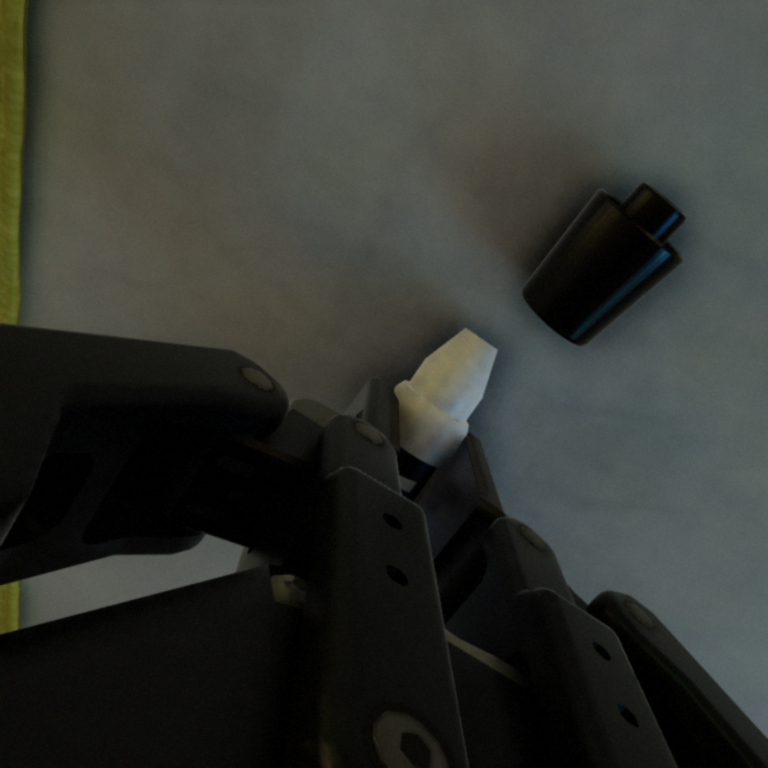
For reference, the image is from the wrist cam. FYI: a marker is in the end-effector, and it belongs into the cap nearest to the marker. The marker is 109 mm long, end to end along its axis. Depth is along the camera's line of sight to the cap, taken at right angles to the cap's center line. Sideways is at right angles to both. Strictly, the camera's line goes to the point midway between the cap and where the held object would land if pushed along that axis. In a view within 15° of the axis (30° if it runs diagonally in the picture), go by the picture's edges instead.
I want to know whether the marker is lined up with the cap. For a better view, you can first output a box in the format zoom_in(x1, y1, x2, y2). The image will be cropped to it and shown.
zoom_in(350, 160, 700, 510)
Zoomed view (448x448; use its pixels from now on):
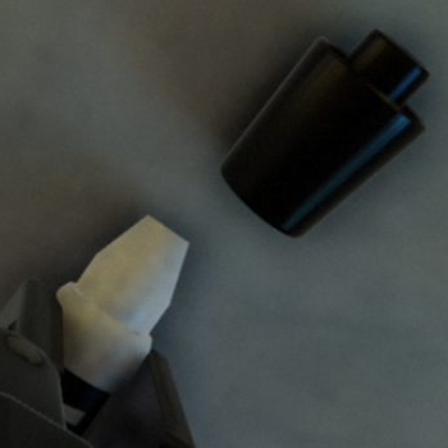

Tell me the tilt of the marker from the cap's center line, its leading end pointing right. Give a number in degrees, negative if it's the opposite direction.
-7

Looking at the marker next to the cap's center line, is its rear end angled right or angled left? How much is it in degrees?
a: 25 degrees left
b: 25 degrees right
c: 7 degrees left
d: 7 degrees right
d

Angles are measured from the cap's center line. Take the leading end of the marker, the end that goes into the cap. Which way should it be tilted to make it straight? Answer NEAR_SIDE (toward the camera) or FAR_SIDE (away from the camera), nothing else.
NEAR_SIDE

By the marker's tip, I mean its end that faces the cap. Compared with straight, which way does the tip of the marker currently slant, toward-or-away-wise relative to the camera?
Away from the camera

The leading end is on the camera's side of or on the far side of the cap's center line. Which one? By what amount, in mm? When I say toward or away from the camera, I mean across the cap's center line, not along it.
2 mm to the far side

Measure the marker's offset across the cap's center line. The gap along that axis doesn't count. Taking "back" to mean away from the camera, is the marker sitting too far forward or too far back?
too far back

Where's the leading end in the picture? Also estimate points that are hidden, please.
(168, 228)

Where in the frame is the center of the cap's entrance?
(260, 200)

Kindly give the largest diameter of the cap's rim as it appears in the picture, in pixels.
98

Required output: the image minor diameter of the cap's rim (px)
23

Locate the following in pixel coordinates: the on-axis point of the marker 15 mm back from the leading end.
(115, 304)

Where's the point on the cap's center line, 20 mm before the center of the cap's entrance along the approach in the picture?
(175, 290)

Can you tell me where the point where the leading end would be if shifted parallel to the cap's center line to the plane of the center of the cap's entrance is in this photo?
(225, 165)

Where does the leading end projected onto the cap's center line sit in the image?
(200, 263)
